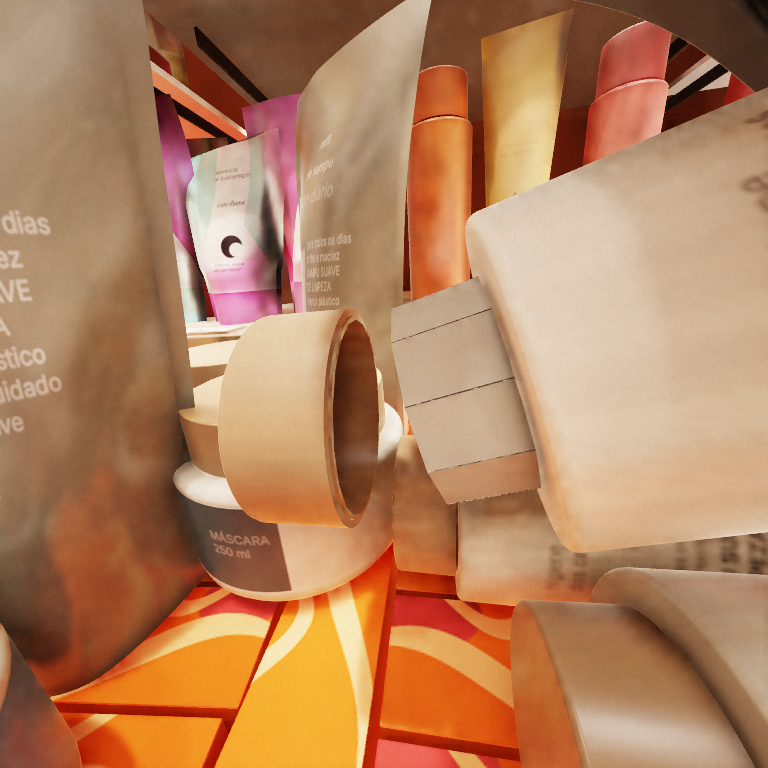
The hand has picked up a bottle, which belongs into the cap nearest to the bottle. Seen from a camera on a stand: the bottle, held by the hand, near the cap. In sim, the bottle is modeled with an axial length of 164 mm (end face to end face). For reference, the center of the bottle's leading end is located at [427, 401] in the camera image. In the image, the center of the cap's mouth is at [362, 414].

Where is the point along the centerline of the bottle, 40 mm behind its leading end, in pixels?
[659, 339]
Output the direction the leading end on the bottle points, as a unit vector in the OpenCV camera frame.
[-0.92, 0.27, 0.29]
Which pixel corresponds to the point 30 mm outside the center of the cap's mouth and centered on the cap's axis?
[505, 412]
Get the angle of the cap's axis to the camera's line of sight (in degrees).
77°
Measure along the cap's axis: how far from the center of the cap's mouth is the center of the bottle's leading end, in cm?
1.44 cm
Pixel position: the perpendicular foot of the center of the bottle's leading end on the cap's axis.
[428, 413]
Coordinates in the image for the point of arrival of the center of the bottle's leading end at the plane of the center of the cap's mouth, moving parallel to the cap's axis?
[357, 402]
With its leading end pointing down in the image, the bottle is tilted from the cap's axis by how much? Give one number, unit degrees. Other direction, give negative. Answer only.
14
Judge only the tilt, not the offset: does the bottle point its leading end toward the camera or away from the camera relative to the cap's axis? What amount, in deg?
away, 9°
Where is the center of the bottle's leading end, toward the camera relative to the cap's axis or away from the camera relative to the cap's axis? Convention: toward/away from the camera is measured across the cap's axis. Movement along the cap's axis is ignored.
toward
